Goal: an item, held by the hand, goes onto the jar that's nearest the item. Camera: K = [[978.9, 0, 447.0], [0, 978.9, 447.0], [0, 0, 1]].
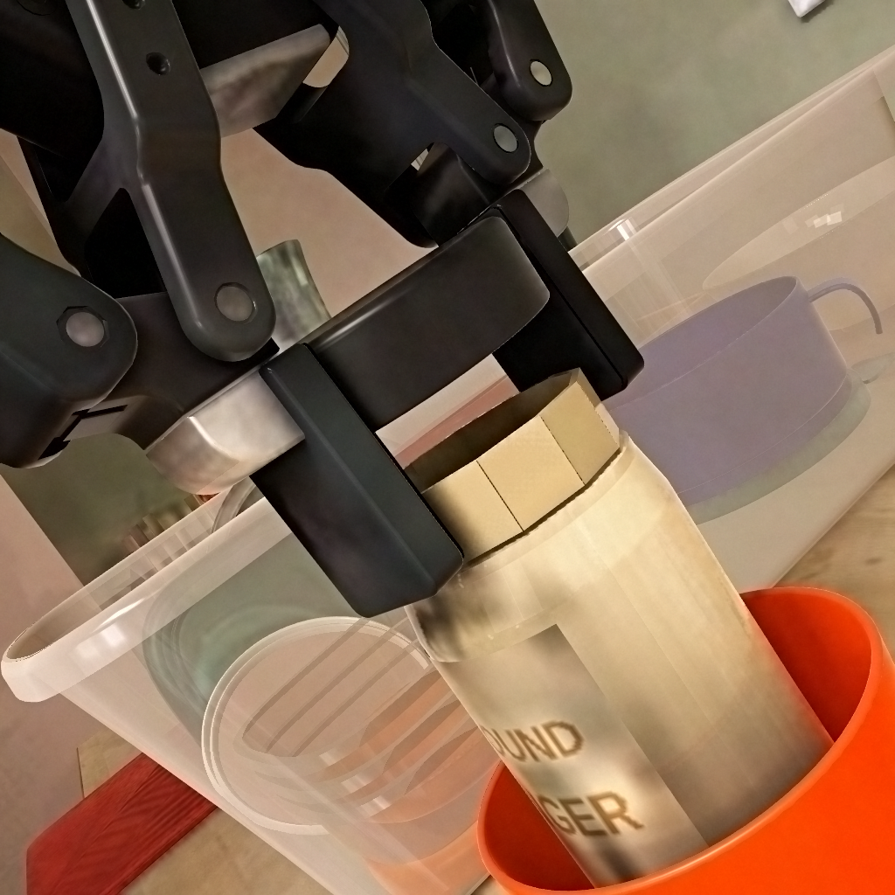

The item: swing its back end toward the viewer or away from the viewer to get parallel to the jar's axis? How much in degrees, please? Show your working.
If it were straight, the item would be seen about 87° from end-on
It's seen about 84° from end-on
Its back end leans 87 - 84 = 3° toward the viewer, so its lower end points away from the viewer
=> away, 3°

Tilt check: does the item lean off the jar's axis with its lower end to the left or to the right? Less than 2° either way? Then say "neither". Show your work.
Lower end at (420, 381)
10 mm back along its center line: (384, 328)
If it were straight, that would be at (385, 327)
The difference has a component of 0.7 px to the left
At about 6.42 px/mm, that's 0.7 / 6.42 = 0.1 mm
Its back end leans asin(0.1 / 10) = 1° that way, so its lower end points to the right
=> neither

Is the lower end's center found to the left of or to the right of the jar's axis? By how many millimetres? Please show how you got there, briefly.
Lower end at (420, 381), jar at (464, 442)
Gap along the axis ≈ 12.0 mm
Pushed straight on, it lands at (462, 443)
Its miss has a component of 2.3 px to the left
Scale that way ≈ 6.3 px/mm
Offset = 2.3 / 6.3 = 0.4 mm
=> left, 0.4 mm

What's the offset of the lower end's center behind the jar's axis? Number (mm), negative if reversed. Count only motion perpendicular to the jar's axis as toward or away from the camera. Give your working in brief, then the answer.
Lower end at (420, 381), jar at (464, 442)
Gap along the axis ≈ 12.0 mm
Pushed straight on, it lands at (462, 443)
Its miss has a component of 0.4 px away from the viewer
Scale that way ≈ 0.84 px/mm
Offset = 0.4 / 0.84 = 0.5 mm
=> 0.5

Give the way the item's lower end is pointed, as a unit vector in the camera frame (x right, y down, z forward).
[0.56, 0.81, 0.18]

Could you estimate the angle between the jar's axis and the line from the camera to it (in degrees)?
82°

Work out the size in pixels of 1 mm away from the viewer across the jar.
0.8
